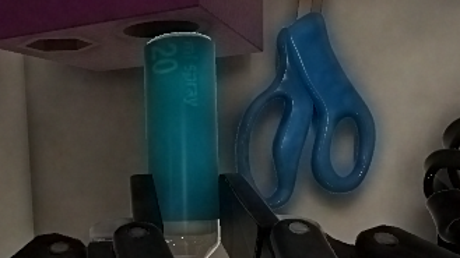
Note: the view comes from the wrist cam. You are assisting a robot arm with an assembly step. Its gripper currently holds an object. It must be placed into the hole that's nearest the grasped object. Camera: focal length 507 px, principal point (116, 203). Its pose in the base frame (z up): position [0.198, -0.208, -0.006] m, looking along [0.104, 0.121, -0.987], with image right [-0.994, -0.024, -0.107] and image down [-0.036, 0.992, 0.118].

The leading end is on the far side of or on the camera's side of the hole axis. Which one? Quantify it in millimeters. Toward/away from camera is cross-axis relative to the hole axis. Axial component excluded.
1 mm to the far side
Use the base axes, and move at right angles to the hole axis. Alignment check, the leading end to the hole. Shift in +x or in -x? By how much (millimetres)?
6 mm +x
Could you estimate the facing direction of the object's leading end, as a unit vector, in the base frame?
[0.06, -0.99, -0.12]
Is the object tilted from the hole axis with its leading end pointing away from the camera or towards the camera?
Away
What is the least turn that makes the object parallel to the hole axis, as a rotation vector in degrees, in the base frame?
[-7, 0, 0]
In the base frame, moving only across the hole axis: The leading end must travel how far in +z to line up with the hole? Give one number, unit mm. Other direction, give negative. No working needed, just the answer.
1
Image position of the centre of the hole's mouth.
(161, 29)
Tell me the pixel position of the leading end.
(178, 41)
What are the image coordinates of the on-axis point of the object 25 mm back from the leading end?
(180, 116)
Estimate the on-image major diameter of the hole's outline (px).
77
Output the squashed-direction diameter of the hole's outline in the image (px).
17
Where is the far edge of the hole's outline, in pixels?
(161, 37)
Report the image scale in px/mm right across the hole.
3.1
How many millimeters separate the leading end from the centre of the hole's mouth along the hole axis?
4 mm
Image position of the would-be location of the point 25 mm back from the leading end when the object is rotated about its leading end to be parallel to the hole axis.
(180, 117)
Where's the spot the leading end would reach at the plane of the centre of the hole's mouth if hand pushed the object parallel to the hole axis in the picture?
(178, 29)
